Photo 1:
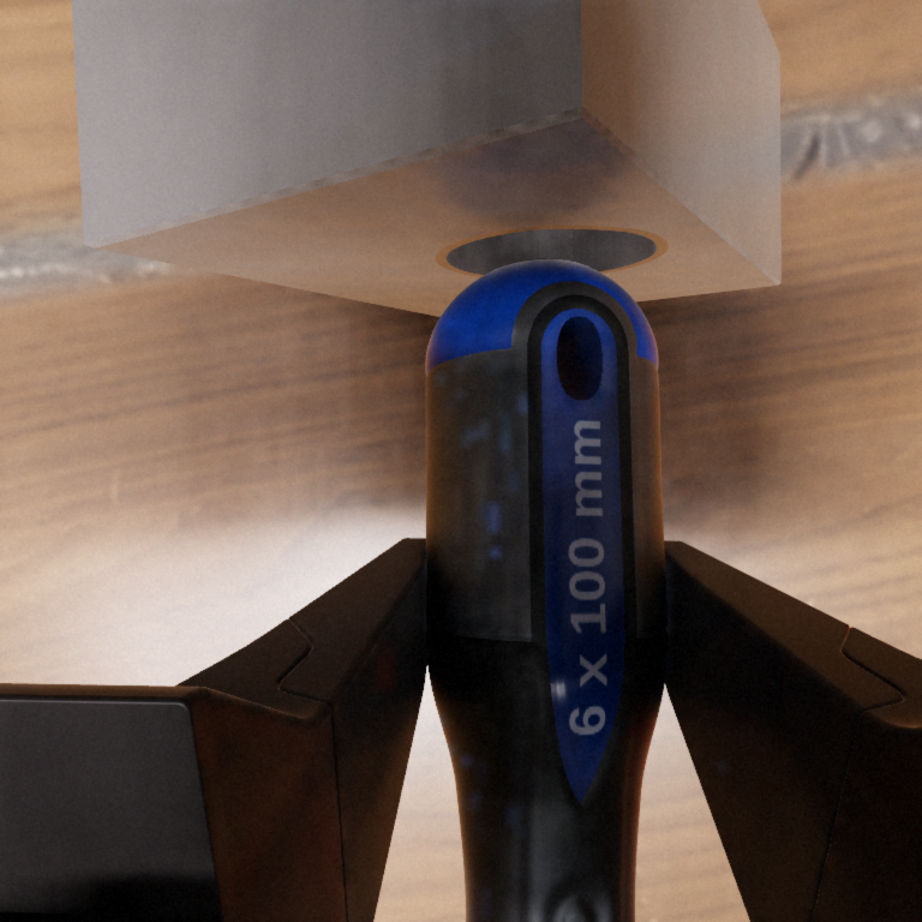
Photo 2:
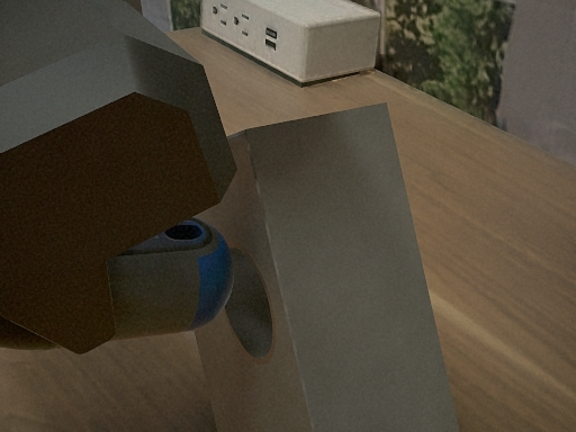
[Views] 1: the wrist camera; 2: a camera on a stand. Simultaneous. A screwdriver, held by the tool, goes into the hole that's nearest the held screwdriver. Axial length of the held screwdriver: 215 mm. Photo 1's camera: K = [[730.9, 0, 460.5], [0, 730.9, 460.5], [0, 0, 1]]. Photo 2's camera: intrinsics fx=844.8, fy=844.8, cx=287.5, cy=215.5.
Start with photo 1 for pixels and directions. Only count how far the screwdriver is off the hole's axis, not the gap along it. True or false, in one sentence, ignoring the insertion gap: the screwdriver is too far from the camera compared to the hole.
False, it is not too far from the camera.
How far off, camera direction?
12.6 mm too close to the camera.
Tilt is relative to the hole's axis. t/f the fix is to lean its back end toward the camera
false
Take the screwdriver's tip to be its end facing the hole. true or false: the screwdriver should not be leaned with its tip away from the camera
true
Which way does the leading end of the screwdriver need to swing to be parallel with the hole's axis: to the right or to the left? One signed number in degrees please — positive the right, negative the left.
0
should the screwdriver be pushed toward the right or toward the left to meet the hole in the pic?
toward the right
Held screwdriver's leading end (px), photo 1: (538, 273)
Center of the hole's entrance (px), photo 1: (550, 256)
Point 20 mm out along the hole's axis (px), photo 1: (552, 376)
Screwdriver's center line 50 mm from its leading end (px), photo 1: (544, 610)
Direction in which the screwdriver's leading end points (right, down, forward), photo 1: [0.00, -0.99, 0.13]
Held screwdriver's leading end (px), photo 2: (224, 268)
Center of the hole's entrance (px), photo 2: (244, 303)
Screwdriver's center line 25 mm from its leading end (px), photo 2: (145, 276)
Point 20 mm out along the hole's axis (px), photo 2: (184, 321)
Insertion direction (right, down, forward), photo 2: [0.87, -0.22, 0.45]
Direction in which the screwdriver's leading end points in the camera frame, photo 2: [0.85, -0.05, 0.52]
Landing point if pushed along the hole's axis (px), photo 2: (241, 264)
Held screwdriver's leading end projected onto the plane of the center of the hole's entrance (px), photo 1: (538, 238)
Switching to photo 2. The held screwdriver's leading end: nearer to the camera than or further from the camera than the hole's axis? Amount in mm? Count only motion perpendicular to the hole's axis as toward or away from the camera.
Nearer, 5.3 mm
